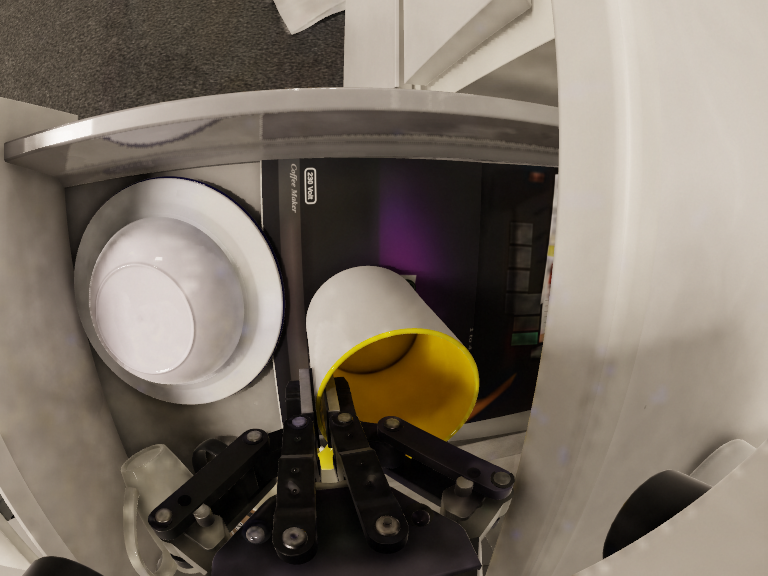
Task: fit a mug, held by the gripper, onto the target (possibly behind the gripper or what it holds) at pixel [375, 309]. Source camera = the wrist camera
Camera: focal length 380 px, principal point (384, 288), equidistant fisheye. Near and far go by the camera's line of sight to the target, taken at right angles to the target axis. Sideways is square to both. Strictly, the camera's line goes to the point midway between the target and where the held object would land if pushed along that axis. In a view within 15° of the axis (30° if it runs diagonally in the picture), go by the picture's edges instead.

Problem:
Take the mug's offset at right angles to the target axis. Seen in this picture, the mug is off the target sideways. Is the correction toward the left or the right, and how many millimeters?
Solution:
Toward the right, 10.6 mm
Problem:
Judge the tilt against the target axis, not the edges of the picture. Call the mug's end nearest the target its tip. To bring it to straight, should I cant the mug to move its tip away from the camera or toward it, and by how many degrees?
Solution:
Tip away from the camera, 6°
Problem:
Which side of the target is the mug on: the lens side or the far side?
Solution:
the far side
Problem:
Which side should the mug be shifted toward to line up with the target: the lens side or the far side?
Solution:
the lens side
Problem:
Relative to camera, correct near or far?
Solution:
Near
